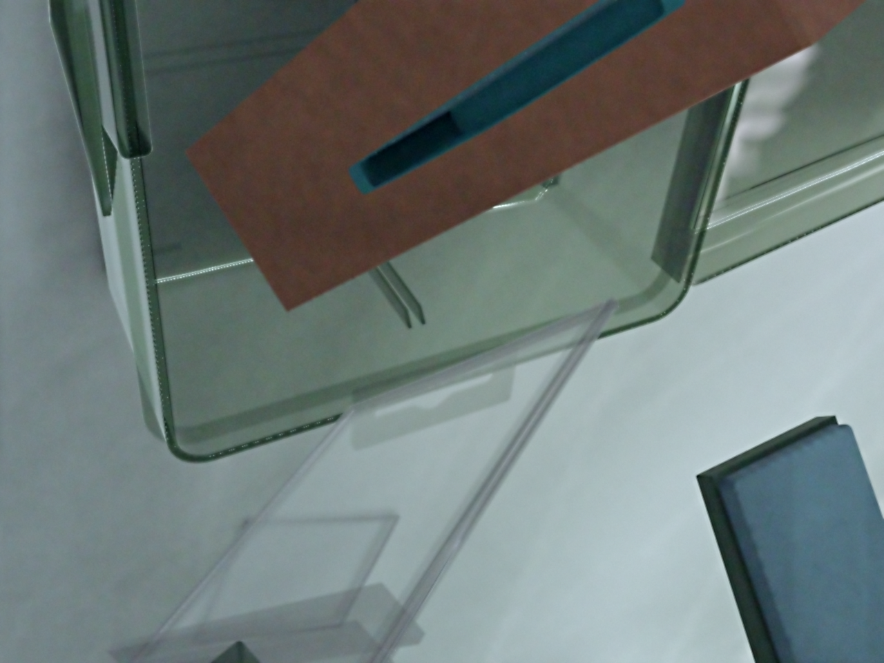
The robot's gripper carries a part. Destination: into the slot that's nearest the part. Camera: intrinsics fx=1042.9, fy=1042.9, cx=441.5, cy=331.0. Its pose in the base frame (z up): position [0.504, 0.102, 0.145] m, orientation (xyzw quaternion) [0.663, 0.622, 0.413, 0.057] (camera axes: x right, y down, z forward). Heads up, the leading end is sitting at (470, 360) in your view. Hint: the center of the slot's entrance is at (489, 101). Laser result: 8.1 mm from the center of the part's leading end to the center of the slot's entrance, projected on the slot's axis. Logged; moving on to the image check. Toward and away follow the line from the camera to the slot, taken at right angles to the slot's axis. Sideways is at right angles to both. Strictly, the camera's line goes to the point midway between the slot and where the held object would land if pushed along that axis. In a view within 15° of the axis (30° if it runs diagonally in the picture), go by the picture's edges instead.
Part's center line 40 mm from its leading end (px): (314, 574)
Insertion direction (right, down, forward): [0.59, -0.48, 0.64]
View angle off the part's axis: 46°
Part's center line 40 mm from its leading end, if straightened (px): (262, 541)
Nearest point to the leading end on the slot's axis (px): (450, 124)
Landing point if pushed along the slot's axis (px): (503, 332)
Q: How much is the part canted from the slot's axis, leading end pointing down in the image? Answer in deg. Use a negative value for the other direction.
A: -9
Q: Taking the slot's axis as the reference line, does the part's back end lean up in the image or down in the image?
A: Down
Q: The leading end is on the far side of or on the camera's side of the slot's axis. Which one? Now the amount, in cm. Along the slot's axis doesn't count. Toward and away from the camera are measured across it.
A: Far side, 2.26 cm
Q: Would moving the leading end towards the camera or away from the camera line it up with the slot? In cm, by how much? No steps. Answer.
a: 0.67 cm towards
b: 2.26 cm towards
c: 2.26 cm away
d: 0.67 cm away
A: b
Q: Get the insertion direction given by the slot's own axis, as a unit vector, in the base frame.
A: [-0.04, 0.91, -0.42]
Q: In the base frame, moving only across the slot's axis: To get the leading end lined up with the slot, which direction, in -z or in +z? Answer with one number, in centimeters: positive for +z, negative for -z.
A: -0.60
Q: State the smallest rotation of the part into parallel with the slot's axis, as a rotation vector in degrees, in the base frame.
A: [10, 0, -1]
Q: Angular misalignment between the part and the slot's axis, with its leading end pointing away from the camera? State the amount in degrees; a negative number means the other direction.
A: +6
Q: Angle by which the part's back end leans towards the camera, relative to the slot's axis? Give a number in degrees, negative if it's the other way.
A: +6
